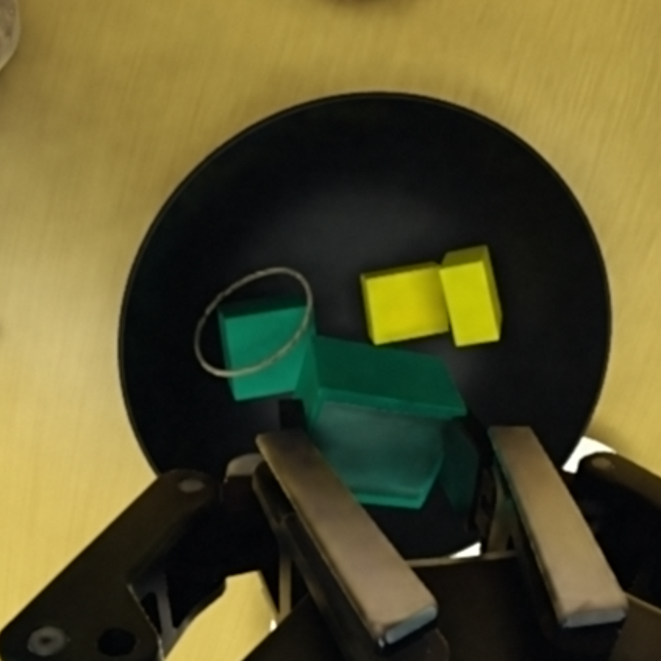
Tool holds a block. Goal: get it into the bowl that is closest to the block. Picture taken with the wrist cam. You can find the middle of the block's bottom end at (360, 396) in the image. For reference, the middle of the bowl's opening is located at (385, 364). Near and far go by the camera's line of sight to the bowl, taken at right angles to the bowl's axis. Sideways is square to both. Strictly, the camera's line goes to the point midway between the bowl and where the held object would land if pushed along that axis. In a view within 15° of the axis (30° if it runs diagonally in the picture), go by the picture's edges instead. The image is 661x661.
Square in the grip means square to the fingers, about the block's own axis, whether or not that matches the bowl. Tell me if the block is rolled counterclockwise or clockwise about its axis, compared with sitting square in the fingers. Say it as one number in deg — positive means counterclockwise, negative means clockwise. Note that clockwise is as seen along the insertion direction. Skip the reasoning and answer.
-12.6

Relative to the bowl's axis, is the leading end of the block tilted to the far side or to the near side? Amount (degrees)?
12.2° to the near side

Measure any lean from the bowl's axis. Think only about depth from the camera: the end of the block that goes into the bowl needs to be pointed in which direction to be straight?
Away from the camera

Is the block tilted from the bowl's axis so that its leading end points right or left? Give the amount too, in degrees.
7.6° right

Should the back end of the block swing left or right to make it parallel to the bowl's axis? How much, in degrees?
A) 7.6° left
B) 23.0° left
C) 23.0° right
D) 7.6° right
D

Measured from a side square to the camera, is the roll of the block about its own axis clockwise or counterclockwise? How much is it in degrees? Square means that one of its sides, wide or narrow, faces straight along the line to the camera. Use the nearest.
28.4° clockwise
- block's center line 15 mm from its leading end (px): (368, 427)
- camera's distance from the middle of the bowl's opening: 19.5 cm
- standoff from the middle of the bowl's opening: 13.4 mm
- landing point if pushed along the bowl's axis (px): (353, 381)
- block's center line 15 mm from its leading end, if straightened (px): (369, 416)
